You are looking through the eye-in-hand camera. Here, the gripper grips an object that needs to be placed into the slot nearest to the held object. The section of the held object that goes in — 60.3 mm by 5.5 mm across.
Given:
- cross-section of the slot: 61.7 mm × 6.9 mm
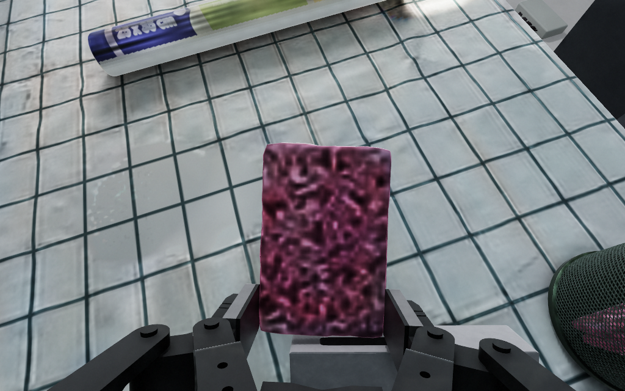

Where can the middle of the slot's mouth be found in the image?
(384, 341)

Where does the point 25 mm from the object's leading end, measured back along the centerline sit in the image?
(322, 283)

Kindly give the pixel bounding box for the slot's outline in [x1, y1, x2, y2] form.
[319, 336, 453, 345]

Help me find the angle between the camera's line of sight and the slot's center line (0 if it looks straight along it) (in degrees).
59.3 deg

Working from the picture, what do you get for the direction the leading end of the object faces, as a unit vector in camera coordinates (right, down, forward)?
[-0.03, 1.00, 0.02]

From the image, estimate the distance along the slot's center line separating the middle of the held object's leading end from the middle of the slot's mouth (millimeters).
3 mm

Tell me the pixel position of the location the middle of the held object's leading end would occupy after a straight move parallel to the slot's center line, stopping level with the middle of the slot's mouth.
(321, 341)

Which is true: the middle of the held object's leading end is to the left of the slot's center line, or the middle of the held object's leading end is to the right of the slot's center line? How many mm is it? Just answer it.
left, 30 mm

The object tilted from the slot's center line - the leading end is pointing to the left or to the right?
left

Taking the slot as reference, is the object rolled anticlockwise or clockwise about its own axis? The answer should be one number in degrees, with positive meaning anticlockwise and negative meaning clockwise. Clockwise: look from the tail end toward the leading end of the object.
0.9

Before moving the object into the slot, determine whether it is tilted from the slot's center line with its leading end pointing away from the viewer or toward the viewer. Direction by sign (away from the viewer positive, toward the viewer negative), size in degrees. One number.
-4.8

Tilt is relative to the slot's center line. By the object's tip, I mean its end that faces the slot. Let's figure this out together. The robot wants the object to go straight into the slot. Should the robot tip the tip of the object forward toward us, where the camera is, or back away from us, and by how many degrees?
Back away from us, 4.8 degrees.
